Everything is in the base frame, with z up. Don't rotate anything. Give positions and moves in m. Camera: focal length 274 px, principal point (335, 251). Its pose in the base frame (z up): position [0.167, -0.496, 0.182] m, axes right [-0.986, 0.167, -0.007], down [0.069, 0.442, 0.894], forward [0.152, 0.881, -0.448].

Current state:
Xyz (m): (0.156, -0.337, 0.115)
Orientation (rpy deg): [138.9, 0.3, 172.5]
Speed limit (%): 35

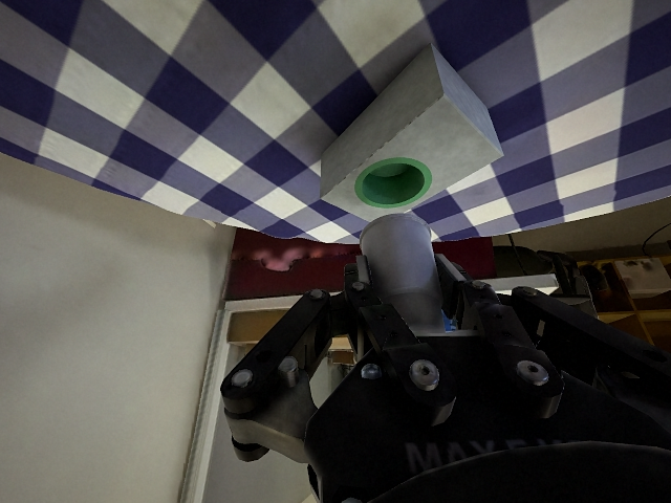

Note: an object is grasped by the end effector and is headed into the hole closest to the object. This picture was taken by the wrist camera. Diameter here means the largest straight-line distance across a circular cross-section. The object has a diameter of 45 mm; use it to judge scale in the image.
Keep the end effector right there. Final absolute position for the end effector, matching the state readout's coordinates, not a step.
(0.156, -0.337, 0.115)
